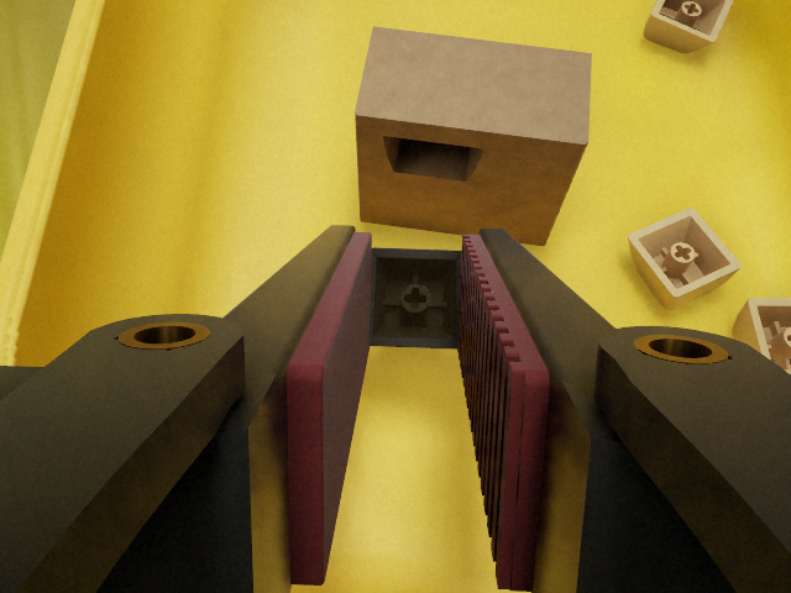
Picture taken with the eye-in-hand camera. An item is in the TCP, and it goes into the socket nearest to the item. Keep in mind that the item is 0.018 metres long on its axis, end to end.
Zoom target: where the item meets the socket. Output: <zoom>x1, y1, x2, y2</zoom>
<zoom>240, 30, 620, 410</zoom>
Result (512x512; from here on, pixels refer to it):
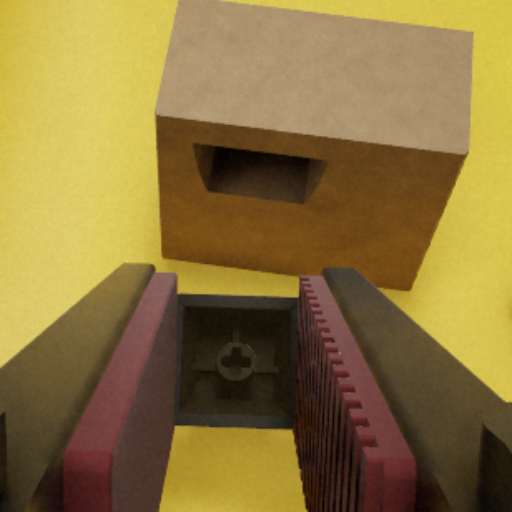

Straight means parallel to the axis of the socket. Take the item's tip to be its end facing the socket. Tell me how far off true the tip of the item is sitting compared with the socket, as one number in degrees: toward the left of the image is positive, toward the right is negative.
7°

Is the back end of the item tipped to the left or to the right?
right

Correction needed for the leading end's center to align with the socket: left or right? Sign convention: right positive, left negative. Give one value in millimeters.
0.2

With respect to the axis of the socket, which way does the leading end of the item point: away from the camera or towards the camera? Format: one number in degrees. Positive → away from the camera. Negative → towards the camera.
-12

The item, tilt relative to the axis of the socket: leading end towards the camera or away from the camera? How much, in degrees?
Towards, 12 degrees
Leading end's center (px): [237, 303]
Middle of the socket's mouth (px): [258, 175]
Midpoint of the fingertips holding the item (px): [235, 356]
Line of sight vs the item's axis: 73 degrees
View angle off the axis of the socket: 54 degrees
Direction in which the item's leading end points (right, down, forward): [0.03, -0.97, 0.24]
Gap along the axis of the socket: 21.9 mm
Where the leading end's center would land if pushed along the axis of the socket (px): [256, 176]
